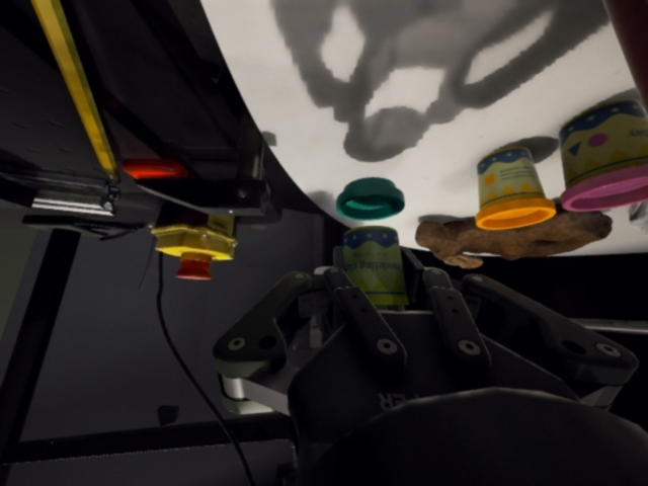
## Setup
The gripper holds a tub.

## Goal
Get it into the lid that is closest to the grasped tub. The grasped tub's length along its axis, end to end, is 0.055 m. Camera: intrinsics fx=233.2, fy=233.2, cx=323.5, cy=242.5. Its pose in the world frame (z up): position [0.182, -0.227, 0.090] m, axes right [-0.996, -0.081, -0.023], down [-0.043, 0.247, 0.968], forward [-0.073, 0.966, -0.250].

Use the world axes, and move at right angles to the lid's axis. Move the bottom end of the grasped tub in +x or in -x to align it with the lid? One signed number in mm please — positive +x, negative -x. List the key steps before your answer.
Move right ≈ 0.1 mm, along [-0.96, -0.28, 0.00]
Move away from the camera ≈ 5.9 mm, along [-0.28, 0.96, 0.00]
x: 0.1 × -0.96 + 5.9 × -0.28 = -1.7 mm
Answer: -1.7

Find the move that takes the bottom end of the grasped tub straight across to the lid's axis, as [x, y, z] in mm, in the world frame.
[-1.8, 5.6, 0.0]

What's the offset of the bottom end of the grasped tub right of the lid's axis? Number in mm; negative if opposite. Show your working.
Leading end at (370, 233), lid at (369, 209)
Gap along the axis ≈ 20.7 mm
Pushed straight in, it lands at (369, 206)
Its miss has a component of 0.2 px left
Scale that way ≈ 1.37 px/mm
Offset = 0.2 / 1.37 = 0.1 mm
Answer: -0.1

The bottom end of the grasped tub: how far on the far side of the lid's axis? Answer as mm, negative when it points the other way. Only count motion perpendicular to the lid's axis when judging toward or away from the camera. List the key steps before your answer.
Leading end at (370, 233), lid at (369, 209)
Gap along the axis ≈ 20.7 mm
Pushed straight in, it lands at (369, 206)
Its miss has a component of 3.1 px toward the camera
Scale that way ≈ 0.53 px/mm
Offset = 3.1 / 0.53 = 5.8 mm
Answer: -5.8

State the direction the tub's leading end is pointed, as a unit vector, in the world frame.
[0.01, 0.00, -1.00]
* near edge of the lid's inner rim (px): (369, 196)
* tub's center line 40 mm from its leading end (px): (372, 290)
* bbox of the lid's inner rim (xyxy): [341, 196, 399, 219]
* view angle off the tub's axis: 73°
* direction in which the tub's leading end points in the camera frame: [0.01, -0.97, 0.25]
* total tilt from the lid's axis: 1°
